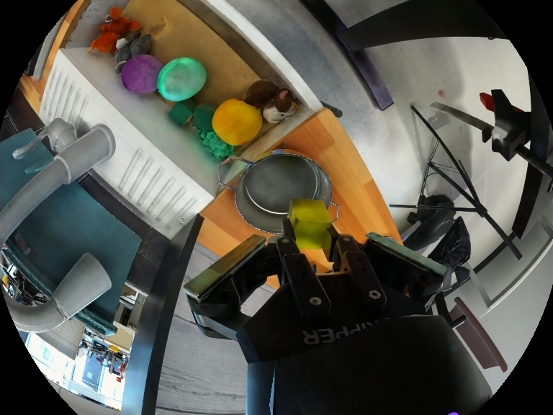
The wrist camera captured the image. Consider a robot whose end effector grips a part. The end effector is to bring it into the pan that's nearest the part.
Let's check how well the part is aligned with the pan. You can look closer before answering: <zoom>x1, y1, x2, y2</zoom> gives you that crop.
<zoom>190, 80, 430, 320</zoom>
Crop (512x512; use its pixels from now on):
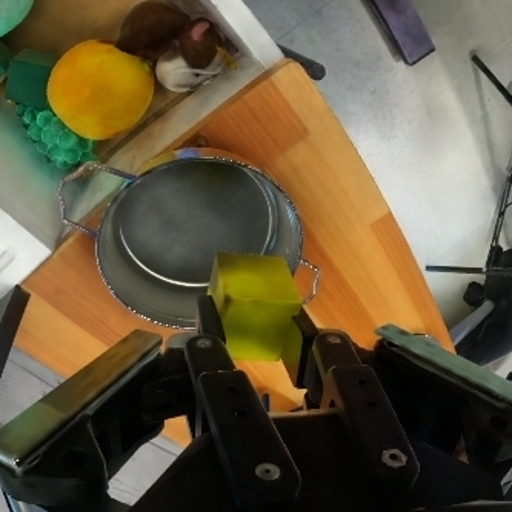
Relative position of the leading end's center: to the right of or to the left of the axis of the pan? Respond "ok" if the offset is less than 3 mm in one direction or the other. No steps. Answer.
right
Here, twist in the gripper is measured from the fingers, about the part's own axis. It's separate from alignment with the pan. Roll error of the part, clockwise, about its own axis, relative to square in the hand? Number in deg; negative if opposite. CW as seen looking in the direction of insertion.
6.6
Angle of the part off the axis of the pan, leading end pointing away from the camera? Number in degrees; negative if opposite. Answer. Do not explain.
0.9
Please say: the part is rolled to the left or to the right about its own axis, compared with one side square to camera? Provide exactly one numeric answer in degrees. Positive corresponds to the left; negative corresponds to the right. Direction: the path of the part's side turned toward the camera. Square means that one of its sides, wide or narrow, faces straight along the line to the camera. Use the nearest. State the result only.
-23.8
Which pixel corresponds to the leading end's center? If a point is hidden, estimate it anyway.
[242, 284]
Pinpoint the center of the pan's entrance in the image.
[200, 255]
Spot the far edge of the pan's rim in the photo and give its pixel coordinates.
[215, 326]
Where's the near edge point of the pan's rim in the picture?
[180, 163]
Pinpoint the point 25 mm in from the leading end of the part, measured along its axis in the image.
[253, 325]
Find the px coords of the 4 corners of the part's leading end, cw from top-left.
[215, 250], [284, 256], [265, 314], [203, 310]
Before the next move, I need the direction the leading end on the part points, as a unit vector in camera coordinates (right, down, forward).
[-0.05, -0.59, 0.81]
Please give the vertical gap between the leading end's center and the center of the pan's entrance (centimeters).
2.93 cm
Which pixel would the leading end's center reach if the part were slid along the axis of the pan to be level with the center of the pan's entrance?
[233, 245]
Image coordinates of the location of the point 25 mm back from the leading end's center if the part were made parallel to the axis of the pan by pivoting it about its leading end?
[252, 326]
